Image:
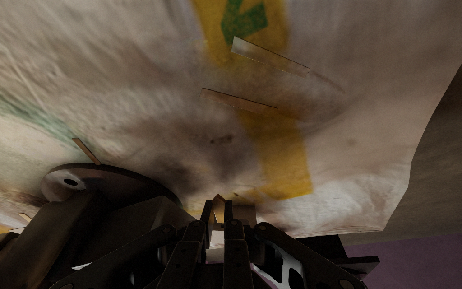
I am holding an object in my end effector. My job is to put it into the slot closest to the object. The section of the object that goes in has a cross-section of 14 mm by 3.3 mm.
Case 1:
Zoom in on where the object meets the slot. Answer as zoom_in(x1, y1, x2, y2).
zoom_in(170, 160, 270, 260)
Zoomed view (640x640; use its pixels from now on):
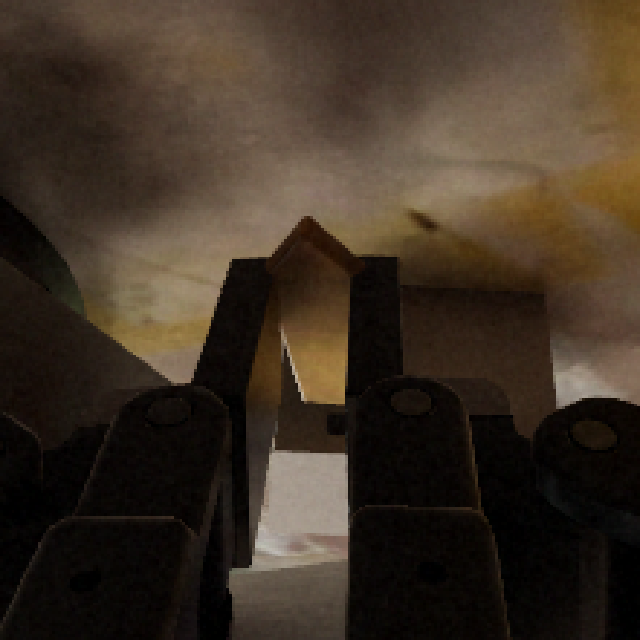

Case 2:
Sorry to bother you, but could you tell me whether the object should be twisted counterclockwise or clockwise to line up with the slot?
Counterclockwise

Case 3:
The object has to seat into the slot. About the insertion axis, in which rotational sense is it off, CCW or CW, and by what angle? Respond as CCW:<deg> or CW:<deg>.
CW:5

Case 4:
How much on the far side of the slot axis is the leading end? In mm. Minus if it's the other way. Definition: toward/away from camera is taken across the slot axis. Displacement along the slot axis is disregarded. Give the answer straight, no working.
-1.2

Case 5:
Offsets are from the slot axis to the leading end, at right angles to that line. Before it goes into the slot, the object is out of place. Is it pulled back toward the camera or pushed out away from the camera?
Pulled back

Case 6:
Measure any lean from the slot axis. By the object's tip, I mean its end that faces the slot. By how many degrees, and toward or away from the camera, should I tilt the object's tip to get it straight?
8 degrees, toward the camera.

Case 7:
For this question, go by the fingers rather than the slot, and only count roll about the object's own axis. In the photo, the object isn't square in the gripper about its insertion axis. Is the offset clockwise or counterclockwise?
Clockwise

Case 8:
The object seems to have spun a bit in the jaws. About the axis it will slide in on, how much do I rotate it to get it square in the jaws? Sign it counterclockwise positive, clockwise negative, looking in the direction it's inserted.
6°

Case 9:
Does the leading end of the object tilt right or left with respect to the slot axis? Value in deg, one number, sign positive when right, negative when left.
6

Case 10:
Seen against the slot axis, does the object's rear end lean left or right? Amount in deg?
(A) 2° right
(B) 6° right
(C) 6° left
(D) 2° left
C

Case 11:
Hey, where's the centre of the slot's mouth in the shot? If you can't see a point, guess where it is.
(364, 425)

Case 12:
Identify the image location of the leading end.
(339, 396)

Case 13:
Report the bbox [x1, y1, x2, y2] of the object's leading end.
[301, 383, 376, 409]

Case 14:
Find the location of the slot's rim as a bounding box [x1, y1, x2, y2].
[325, 413, 402, 438]

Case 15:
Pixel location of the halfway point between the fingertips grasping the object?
(317, 322)

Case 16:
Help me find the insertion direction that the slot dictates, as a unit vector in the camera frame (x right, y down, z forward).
[-0.10, 0.74, 0.67]

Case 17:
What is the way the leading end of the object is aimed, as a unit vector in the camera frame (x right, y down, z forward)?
[0.02, 0.65, 0.76]

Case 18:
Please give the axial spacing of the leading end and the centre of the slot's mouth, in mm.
13.4 mm

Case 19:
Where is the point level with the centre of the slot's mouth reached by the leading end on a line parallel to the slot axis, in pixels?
(334, 425)

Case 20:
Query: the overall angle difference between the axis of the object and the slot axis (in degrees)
10°
